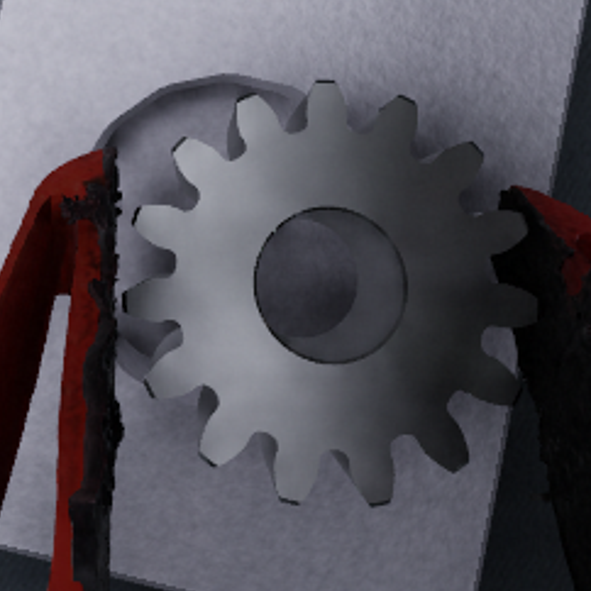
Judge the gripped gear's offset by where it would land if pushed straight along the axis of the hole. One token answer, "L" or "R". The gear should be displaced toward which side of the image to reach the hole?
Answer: L
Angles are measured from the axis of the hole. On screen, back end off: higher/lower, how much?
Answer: Higher, 7°
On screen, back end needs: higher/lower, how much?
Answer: Lower, 7°
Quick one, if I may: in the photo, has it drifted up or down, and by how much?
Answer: Down, 4.4 mm
